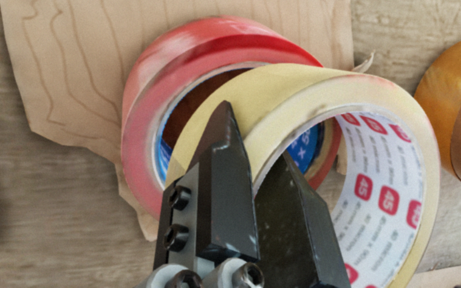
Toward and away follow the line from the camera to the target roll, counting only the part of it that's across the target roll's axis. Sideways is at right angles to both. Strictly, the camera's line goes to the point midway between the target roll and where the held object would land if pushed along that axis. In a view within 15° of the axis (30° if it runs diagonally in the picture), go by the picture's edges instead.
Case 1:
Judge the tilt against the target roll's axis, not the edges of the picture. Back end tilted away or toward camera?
toward
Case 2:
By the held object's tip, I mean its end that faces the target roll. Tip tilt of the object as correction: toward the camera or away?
As correction, the tip should be tilted 6° toward the camera.
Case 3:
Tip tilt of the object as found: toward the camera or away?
As found, the tip is tilted 6° away from the camera.
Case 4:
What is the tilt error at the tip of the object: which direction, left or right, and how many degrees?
Left, 13°
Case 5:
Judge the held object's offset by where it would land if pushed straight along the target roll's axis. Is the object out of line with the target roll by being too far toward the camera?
No
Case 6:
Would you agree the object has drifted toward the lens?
No
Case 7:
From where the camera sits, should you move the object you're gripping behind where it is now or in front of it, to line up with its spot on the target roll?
In front
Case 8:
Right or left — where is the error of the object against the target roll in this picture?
Right
